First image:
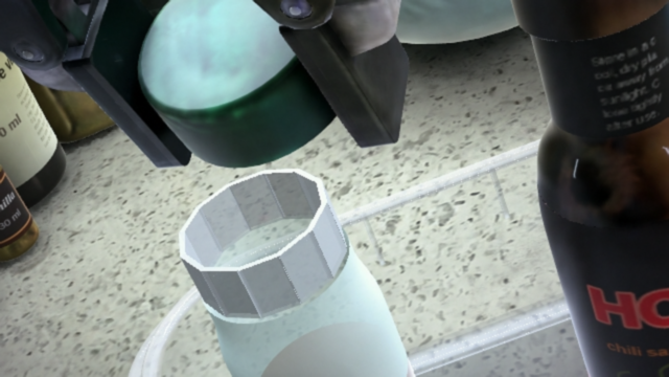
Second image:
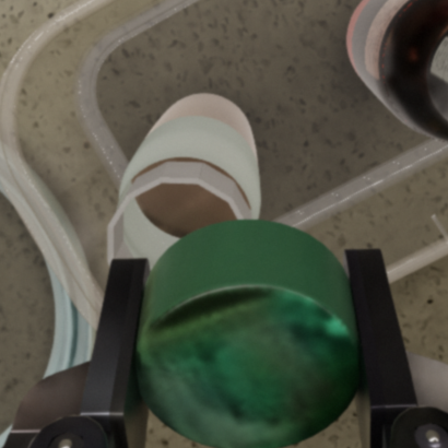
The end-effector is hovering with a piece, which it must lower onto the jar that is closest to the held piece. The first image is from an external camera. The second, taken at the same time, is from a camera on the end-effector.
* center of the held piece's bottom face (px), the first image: (268, 83)
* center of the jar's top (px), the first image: (251, 217)
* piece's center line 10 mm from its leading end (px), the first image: (246, 52)
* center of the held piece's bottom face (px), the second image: (247, 303)
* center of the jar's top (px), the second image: (178, 247)
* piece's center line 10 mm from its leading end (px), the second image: (247, 343)
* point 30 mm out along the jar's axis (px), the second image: (163, 304)
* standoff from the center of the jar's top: 33.1 mm
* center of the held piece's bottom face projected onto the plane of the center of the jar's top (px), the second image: (248, 239)
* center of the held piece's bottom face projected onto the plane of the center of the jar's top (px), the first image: (322, 208)
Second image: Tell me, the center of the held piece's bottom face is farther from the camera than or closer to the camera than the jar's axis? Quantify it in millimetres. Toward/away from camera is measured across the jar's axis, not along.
4.5 mm closer
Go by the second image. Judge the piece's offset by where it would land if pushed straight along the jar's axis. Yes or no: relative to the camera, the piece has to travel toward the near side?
No
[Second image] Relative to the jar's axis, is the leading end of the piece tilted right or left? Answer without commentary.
left
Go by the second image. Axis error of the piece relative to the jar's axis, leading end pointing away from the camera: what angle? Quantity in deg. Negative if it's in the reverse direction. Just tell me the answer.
-18
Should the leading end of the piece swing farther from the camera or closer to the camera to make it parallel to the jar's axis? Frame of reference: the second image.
farther
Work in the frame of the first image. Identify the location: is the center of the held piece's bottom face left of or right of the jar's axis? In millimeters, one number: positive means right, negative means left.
+15.1
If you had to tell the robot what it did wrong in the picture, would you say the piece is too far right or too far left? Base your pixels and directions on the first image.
I'd say it's too far right.
